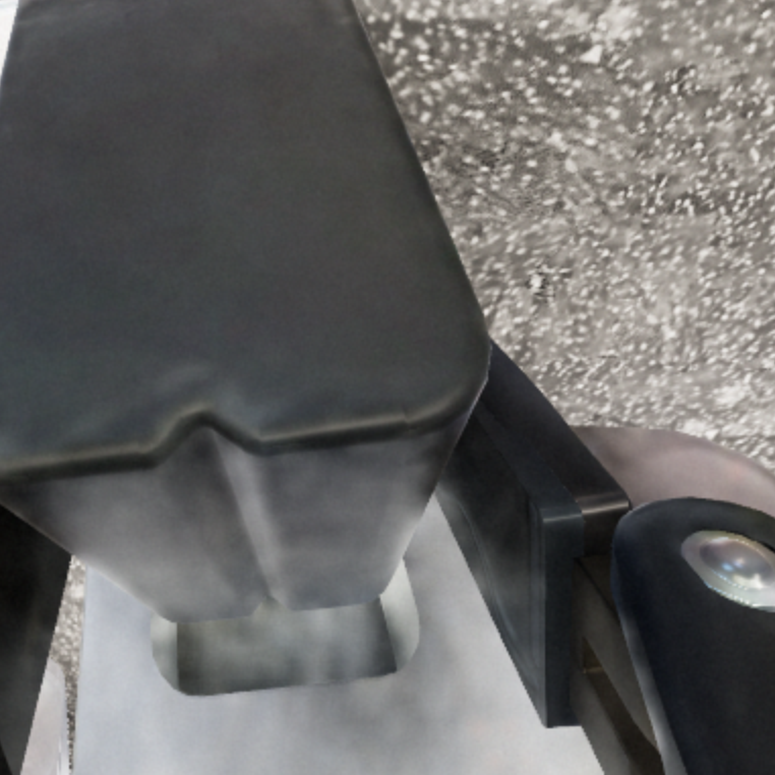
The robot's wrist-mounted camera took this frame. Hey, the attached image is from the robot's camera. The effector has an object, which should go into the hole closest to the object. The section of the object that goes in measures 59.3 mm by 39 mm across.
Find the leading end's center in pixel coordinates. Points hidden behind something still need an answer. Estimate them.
(249, 418)
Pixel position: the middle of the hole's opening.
(262, 474)
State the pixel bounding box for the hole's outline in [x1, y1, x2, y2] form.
[149, 322, 435, 700]
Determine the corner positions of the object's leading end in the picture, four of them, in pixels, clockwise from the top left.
(140, 291), (325, 266), (407, 604), (142, 628)
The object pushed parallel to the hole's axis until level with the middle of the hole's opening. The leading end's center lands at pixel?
(250, 435)
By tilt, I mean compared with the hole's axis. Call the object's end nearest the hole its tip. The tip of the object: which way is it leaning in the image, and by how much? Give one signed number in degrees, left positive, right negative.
-2°
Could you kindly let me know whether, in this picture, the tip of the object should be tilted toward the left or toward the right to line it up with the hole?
The tip should be tilted toward the left.
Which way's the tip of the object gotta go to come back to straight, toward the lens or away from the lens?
Toward
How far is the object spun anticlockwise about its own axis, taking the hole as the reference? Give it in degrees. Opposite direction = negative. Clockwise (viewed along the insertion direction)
-1
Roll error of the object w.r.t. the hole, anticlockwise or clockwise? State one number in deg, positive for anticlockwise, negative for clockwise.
-1
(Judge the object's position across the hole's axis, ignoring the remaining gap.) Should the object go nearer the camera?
Yes
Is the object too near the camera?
No
